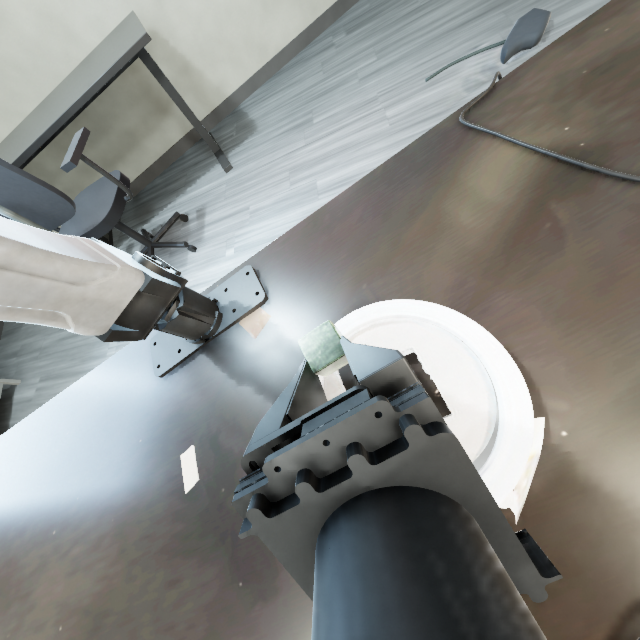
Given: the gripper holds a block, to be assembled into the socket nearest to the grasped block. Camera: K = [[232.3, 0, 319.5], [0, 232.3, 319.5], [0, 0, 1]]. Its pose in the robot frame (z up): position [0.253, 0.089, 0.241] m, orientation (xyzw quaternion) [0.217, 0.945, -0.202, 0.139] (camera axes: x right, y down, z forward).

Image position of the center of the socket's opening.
(355, 367)
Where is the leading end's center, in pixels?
(332, 352)
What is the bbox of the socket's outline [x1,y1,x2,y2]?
[332, 342, 381, 392]
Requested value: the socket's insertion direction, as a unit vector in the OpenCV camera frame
[0.35, 0.32, 0.88]
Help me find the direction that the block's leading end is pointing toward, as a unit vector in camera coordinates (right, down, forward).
[0.32, 0.29, 0.90]
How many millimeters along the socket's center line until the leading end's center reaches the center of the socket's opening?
Hard to tell from nearly end-on: probably 37 to 61 mm. A look from the side would help.
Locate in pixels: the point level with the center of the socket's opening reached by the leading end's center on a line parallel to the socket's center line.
(345, 360)
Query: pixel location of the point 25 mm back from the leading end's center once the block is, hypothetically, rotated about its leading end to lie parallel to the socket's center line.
(322, 345)
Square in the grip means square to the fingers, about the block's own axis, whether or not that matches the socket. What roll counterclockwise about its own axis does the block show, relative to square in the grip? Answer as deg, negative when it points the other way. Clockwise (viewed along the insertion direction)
2
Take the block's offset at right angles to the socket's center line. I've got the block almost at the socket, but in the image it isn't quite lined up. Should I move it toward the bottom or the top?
bottom
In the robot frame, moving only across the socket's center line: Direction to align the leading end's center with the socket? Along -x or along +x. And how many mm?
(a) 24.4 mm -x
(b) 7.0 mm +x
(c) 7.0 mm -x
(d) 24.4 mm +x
c
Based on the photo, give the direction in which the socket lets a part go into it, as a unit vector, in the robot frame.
[0.00, 0.00, -1.00]
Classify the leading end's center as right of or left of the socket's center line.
left
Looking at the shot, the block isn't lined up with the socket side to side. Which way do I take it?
Right
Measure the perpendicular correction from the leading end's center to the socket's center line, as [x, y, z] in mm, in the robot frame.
[-7.0, 10.0, 0.0]
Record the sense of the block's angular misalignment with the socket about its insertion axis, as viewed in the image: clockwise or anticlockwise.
anticlockwise
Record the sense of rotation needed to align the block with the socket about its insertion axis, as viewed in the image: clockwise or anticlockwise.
clockwise
